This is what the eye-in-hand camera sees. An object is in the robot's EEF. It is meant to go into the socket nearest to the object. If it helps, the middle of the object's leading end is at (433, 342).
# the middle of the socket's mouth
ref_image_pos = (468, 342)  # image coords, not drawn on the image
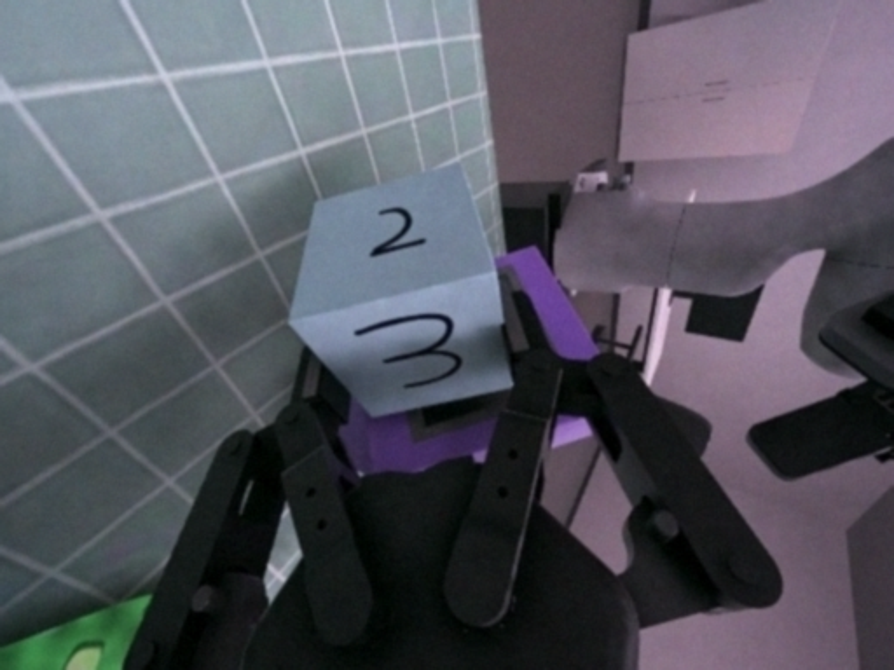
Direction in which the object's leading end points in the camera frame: [0.21, 0.60, 0.77]
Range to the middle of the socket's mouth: 18.2 cm
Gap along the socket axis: 6 mm
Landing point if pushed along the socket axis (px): (436, 348)
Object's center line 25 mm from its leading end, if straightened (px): (421, 313)
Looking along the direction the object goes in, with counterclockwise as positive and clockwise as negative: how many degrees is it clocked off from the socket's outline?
-7°
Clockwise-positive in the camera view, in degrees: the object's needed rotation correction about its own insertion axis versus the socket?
-7°
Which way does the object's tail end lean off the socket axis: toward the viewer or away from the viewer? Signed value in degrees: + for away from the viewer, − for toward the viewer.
+6
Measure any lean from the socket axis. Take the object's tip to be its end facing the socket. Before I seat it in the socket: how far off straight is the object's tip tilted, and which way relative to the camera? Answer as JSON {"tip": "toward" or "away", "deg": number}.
{"tip": "toward", "deg": 6}
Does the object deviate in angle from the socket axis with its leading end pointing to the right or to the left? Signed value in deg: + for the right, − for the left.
0
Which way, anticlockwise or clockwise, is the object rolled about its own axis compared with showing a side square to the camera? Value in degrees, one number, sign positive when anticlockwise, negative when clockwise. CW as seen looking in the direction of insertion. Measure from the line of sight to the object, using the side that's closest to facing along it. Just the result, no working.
-12
